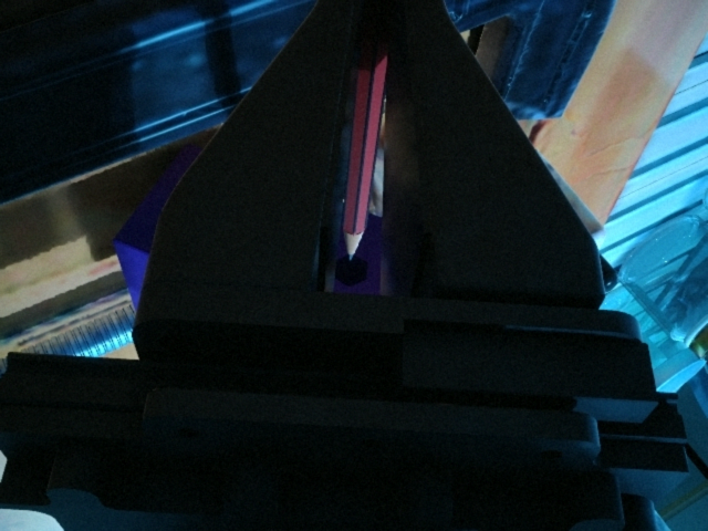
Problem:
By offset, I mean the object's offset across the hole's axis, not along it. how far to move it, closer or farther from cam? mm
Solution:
farther, 1 mm
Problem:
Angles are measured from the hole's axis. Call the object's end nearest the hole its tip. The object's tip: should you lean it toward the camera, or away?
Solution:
toward
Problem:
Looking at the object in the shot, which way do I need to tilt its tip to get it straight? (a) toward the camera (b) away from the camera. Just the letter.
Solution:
a
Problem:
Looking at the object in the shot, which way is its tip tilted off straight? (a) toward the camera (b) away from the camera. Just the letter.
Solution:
b
